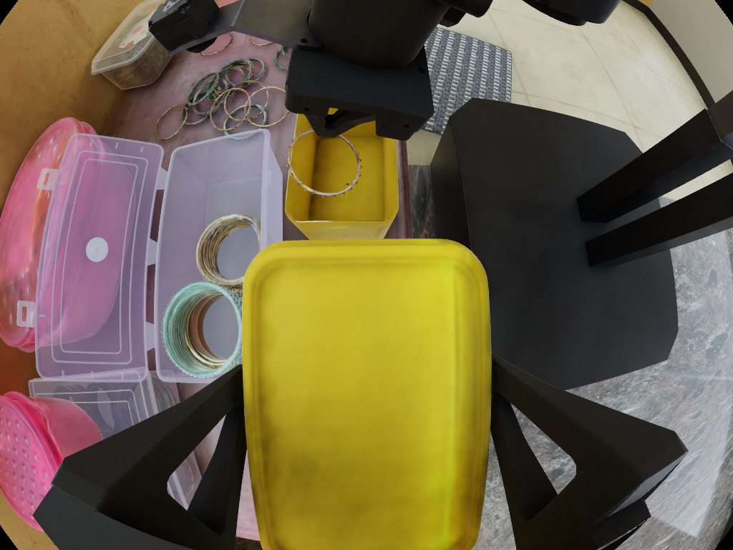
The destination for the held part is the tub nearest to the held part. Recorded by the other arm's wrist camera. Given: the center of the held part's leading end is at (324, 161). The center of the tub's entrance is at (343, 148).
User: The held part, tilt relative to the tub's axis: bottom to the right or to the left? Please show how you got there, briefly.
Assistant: Bottom at (324, 161)
10 mm back along its center line: (328, 155)
If it were straight, that would be at (323, 154)
The difference has a component of 5.6 px to the right
At about 1.43 px/mm, that's 5.6 / 1.43 = 3.9 mm
Its upper end leans asin(3.9 / 10) = 23° that way, so its bottom points to the left
So: left

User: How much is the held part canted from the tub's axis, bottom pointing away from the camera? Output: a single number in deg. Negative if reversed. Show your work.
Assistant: Bottom at (324, 161)
10 mm back along its center line: (328, 155)
If it were straight, that would be at (323, 154)
The difference has a component of 1.3 px nearer to the camera
At about 1.17 px/mm, that's 1.3 / 1.17 = 1.1 mm
Its upper end leans asin(1.1 / 10) = 6° that way, so its bottom points further from the camera
So: 6

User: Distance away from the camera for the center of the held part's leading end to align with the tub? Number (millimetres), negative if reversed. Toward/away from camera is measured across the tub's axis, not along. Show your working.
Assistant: Bottom at (324, 161), tub at (343, 148)
Gap along the axis ≈ 11.3 mm
Pushed straight in, it lands at (326, 168)
Its miss has a component of 17.8 px nearer to the camera
Scale that way ≈ 1.08 px/mm
Offset = 17.8 / 1.08 = 16.5 mm
So: 16.5
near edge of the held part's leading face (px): (327, 198)
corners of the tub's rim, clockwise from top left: (302, 93), (392, 93), (396, 222), (285, 221)
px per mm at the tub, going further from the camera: 1.0
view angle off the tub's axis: 34°
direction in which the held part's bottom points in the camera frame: [-0.41, 0.11, 0.90]
